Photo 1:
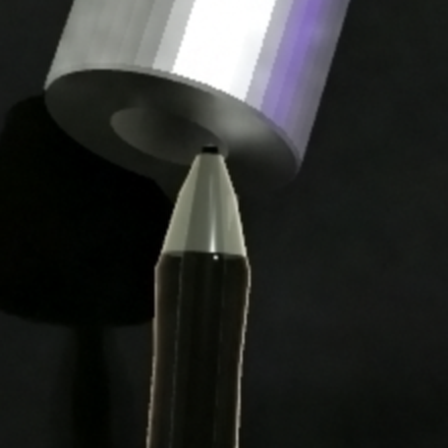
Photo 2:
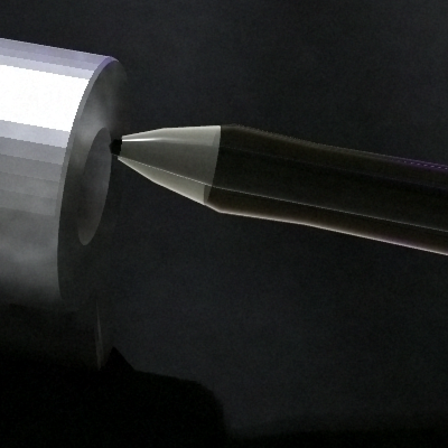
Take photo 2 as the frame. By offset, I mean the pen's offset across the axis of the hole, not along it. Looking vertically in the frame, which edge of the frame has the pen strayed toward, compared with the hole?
The top edge
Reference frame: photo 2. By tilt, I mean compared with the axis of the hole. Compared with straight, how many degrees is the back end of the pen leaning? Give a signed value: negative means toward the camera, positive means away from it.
+17°
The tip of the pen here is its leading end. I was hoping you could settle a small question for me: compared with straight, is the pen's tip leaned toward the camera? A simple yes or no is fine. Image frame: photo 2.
Yes
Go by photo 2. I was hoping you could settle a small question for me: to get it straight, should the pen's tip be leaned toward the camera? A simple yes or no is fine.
No
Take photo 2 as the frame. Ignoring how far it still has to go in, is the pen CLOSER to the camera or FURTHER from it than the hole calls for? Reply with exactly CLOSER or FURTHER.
FURTHER
